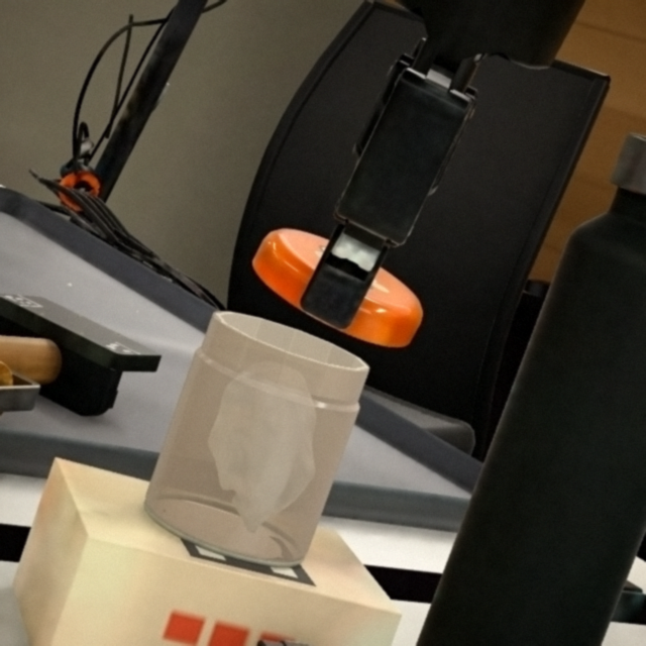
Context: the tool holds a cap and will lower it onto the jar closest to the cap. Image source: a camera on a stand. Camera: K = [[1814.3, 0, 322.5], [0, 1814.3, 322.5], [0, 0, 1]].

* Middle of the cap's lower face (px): [331, 301]
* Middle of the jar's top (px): [292, 340]
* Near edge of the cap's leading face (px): [322, 323]
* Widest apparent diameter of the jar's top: 159 px
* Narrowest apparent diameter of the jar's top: 24 px
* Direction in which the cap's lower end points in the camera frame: [-0.45, 0.85, 0.26]
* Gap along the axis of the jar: 19.3 mm
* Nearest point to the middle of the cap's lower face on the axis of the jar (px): [308, 295]
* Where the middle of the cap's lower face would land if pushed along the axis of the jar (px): [315, 345]
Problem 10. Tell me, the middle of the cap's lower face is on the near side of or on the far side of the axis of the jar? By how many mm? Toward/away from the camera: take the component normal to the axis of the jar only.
Unclear from this view: somewhere between 2.0 mm to the near side and 10.0 mm to the far side. A closer look or another angle would help.
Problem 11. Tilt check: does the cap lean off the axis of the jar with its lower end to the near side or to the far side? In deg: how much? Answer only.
7° to the far side
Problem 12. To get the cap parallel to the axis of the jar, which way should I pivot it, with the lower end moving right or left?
Right
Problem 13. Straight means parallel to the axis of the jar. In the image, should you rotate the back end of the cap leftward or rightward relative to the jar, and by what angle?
Leftward, 8°
